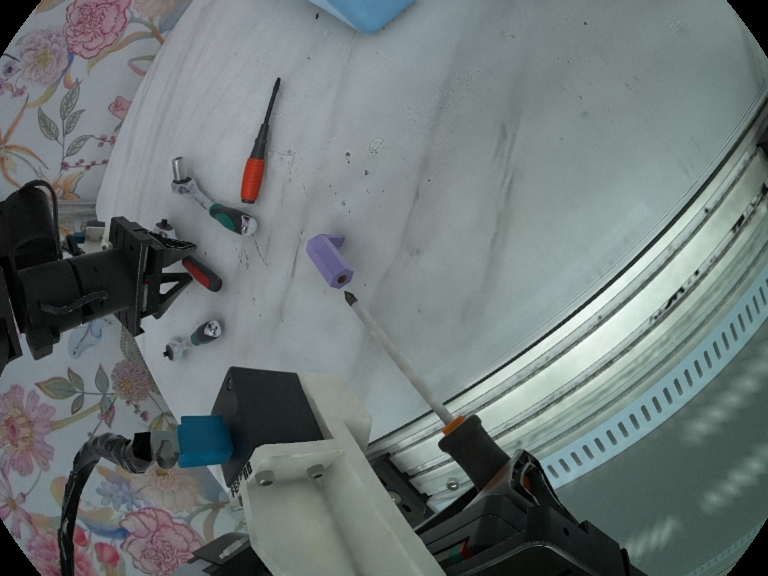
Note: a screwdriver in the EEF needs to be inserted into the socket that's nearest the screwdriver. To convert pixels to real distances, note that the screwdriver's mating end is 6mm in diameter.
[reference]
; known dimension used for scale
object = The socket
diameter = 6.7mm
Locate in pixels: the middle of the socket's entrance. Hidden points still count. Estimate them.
[342, 279]
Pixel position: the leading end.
[344, 291]
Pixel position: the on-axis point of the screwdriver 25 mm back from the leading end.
[367, 320]
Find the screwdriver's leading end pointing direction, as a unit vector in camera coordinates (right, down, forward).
[-0.59, -0.67, 0.45]
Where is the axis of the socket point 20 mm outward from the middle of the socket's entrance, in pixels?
[358, 301]
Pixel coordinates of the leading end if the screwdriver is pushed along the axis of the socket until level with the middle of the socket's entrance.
[339, 284]
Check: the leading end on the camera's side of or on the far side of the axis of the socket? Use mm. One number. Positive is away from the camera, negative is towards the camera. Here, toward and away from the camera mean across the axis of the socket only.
3
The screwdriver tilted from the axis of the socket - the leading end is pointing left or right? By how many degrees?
2° left
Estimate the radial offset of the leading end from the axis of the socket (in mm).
4
